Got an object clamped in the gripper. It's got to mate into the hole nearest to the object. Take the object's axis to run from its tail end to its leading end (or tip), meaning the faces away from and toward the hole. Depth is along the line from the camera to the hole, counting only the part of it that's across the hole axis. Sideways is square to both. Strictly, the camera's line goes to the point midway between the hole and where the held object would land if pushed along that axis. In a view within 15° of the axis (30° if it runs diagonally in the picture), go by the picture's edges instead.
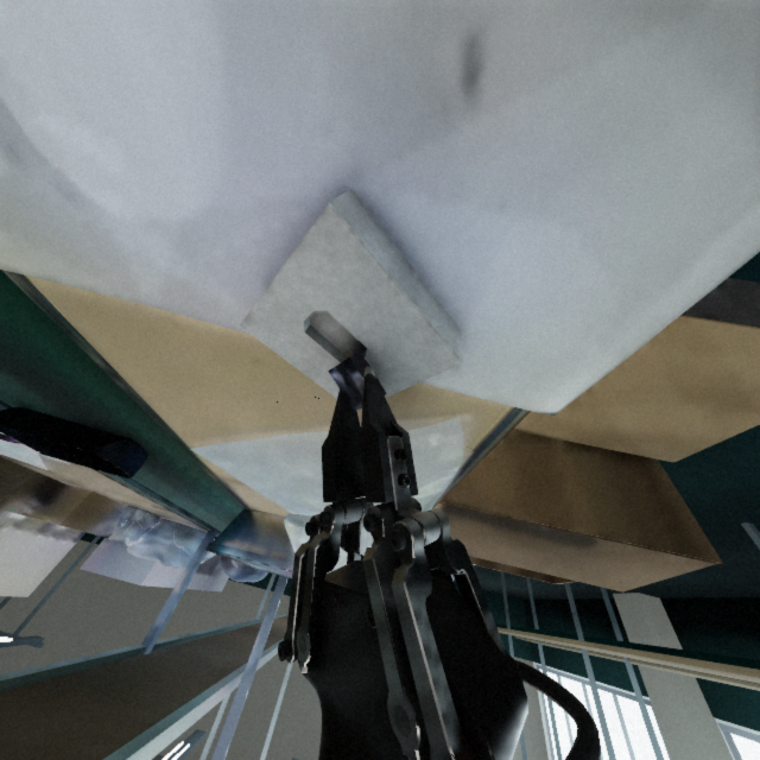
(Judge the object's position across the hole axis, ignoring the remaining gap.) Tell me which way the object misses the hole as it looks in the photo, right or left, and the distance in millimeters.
Right, 22 millimeters
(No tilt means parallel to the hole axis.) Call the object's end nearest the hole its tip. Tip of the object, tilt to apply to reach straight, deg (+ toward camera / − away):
7°
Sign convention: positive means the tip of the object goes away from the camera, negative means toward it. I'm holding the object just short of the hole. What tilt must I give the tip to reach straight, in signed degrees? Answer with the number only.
-7
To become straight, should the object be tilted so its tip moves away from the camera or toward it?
It should be tilted so its tip moves toward the camera.
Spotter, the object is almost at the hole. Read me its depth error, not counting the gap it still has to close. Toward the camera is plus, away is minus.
-10 mm
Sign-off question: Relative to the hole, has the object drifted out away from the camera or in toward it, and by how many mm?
Out away from the camera, 10 mm
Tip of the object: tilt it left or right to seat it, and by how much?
Left by 24°
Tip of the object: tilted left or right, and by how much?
Right by 24°
